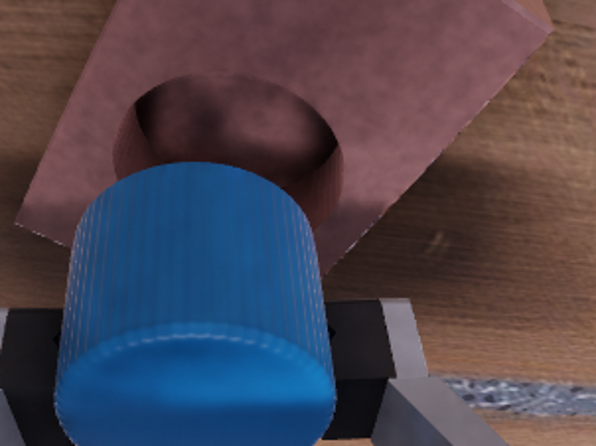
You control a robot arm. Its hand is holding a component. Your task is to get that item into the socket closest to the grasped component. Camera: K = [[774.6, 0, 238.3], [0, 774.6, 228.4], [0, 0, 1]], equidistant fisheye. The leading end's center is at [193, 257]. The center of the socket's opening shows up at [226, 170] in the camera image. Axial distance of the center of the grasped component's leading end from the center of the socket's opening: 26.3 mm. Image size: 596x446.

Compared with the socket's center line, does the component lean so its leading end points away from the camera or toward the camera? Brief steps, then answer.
If it were straight, the component would be seen about 47° from end-on
It's seen about 45° from end-on
Its tail end leans 47 - 45 = 2° toward the camera, so its leading end points away from the camera
So: Away

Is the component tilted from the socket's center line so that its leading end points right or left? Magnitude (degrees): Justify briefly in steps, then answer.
Leading end at [193, 257]
30 mm back along its center line: [195, 401]
If it were straight, that would be at [162, 403]
The difference has a component of 31.7 px right
At about 6.82 px/mm, that's 31.7 / 6.82 = 4.6 mm
Its tail end leans asin(4.6 / 30) = 9° that way, so its leading end points left
So: Left, 9°

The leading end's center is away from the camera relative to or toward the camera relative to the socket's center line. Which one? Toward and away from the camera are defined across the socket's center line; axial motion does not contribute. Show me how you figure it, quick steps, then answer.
Leading end at [193, 257], socket at [226, 170]
Gap along the axis ≈ 26.3 mm
Pushed straight in, it lands at [214, 161]
Its miss has a component of 7.1 px toward the camera
Scale that way ≈ 3.86 px/mm
Offset = 7.1 / 3.86 = 1.8 mm
So: Toward

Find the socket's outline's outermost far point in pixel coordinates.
[209, 249]

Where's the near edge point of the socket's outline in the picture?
[248, 75]

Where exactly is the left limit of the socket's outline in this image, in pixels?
[112, 147]

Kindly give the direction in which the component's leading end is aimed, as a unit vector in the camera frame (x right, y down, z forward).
[-0.05, -0.68, 0.73]

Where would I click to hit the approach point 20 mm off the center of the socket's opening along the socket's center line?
[212, 242]

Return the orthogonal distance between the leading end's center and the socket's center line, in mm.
3.3 mm
